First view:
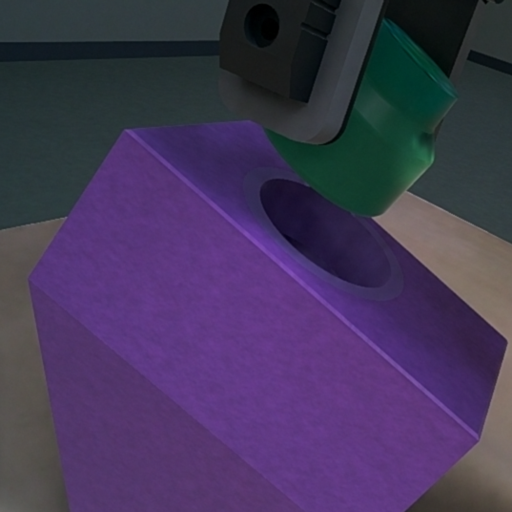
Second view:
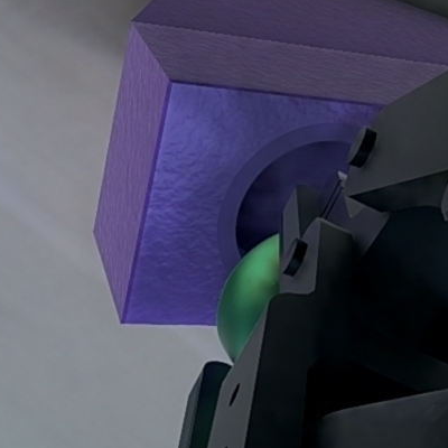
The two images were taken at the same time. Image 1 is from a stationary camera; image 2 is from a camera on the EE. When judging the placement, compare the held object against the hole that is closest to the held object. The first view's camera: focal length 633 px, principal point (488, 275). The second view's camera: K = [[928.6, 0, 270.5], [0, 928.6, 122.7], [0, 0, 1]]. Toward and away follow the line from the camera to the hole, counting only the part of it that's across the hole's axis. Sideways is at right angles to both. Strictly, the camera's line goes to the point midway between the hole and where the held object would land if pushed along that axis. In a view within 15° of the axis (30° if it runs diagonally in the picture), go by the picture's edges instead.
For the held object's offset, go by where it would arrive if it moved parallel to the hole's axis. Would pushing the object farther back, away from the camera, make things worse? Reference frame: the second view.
Yes
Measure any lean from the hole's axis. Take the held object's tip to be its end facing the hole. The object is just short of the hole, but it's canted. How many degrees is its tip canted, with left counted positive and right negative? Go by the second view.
+3.4°
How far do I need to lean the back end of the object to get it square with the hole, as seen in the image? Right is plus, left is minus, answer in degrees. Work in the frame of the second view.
-3.4°
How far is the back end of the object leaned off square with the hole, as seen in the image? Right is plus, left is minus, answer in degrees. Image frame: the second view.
3.4°
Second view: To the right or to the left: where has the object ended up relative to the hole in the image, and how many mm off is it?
To the left, 12.5 mm
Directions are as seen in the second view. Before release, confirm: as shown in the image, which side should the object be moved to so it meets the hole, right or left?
Right
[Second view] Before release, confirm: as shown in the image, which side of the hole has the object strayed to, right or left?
Left
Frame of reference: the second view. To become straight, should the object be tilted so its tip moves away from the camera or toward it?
It should be tilted so its tip moves away from the camera.
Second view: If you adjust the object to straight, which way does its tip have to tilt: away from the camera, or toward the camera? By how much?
Away from the camera, 3.6 degrees
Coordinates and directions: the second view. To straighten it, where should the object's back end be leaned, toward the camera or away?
It should be leaned toward the camera.
